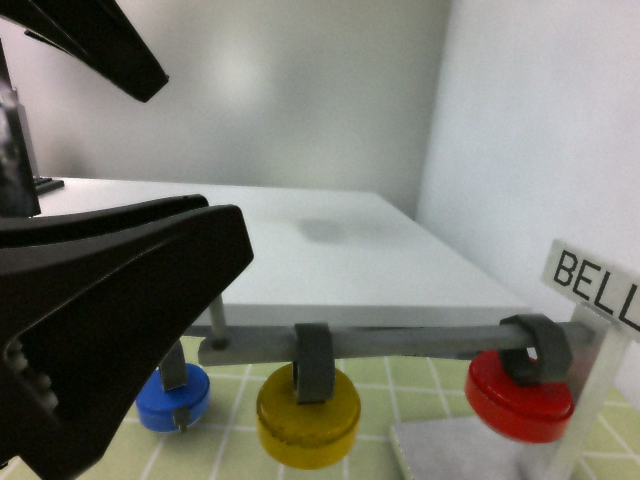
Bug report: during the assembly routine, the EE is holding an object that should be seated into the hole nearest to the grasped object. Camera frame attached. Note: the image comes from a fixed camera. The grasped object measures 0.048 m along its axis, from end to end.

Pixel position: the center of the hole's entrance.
[220, 344]
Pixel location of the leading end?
[221, 339]
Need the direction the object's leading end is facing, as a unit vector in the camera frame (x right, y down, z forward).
[0.03, 0.93, 0.36]
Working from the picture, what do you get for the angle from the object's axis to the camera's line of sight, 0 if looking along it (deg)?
55°
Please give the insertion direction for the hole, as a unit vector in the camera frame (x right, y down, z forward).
[-0.06, 0.93, 0.35]
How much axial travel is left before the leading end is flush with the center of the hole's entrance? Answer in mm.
2 mm
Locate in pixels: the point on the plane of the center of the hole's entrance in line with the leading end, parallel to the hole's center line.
[221, 343]
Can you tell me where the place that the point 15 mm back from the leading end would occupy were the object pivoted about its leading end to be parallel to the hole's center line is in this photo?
[219, 306]
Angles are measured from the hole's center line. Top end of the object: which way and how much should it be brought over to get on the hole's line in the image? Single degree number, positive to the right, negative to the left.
5°
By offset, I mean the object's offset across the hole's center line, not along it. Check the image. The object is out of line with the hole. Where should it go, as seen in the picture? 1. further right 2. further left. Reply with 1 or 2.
2
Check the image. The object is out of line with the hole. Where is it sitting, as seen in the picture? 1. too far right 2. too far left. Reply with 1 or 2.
1
